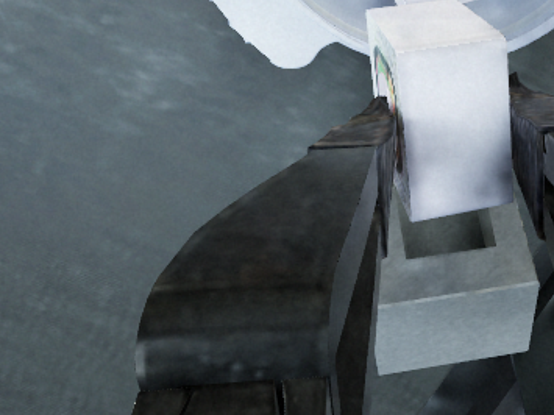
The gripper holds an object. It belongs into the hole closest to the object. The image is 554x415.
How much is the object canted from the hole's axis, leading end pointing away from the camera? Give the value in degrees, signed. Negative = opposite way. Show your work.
Leading end at (440, 174)
30 mm back along its center line: (431, 51)
If it were straight, that would be at (438, 86)
The difference has a component of 46.3 px away from the camera
At about 3.41 px/mm, that's 46.3 / 3.41 = 13.6 mm
Its tail end leans asin(13.6 / 30) = 27° that way, so its leading end points toward the camera
Final answer: -27

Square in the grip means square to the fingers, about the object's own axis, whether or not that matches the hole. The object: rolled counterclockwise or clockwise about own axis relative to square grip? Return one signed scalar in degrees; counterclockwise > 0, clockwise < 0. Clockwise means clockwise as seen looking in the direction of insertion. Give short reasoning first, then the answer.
Across its leading end, its midline runs from (394, 183) to (485, 166)
Square in the fingers, that would run from (393, 179) to (487, 170)
So it's rolled about 11° counterclockwise
Final answer: 11

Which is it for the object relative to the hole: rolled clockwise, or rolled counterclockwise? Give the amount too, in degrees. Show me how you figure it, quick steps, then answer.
Across its leading end, its midline runs from (394, 183) to (485, 166)
Matched to the hole, that would run from (393, 180) to (486, 169)
So it's rolled about 7° counterclockwise
Final answer: 7° counterclockwise

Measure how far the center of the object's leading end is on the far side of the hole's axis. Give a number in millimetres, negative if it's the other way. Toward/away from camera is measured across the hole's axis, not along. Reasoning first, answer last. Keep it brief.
Leading end at (440, 174), hole at (439, 187)
Gap along the axis ≈ 32.6 mm
Pushed straight in, it lands at (442, 248)
Its miss has a component of 60.2 px toward the camera
Scale that way ≈ 3.19 px/mm
Offset = 60.2 / 3.19 = 18.9 mm
Final answer: -18.9

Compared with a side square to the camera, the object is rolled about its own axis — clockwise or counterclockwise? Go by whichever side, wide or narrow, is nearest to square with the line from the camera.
Counterclockwise

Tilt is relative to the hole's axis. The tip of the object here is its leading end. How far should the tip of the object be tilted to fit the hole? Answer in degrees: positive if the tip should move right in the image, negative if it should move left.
-3°

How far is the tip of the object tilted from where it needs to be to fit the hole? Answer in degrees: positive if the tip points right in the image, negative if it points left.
+3°

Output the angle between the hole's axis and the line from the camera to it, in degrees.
35
